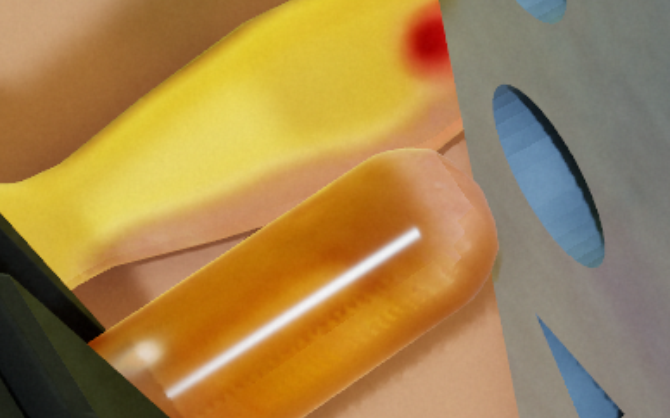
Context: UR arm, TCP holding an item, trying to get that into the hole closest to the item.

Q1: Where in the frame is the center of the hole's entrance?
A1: (548,176)
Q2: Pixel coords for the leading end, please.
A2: (480,188)
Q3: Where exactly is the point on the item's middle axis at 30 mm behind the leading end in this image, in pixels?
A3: (247,346)
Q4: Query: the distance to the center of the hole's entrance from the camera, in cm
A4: 33.3 cm
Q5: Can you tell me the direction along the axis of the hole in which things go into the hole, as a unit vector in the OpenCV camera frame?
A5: [0.83, -0.46, 0.32]
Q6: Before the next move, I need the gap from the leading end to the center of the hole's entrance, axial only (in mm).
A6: 7.7 mm
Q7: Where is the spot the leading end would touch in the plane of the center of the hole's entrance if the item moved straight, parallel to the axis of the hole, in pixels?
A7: (541,155)
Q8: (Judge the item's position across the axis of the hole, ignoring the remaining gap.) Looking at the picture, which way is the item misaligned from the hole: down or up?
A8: Up
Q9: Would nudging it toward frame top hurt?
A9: Yes
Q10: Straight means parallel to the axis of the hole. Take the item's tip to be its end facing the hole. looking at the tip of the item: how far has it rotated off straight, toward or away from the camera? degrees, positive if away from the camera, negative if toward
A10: -15°
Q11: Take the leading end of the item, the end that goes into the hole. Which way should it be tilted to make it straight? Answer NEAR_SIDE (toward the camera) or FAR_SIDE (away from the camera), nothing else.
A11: FAR_SIDE
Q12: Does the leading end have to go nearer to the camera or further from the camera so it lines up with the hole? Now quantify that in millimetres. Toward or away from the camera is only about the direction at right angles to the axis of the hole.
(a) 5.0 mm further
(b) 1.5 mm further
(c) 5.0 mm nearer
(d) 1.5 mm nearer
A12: b
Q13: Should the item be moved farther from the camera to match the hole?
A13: Yes
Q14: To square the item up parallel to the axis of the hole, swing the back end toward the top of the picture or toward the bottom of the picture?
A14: up
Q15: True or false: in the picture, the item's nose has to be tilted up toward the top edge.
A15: False
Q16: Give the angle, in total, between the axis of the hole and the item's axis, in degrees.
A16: 16 degrees
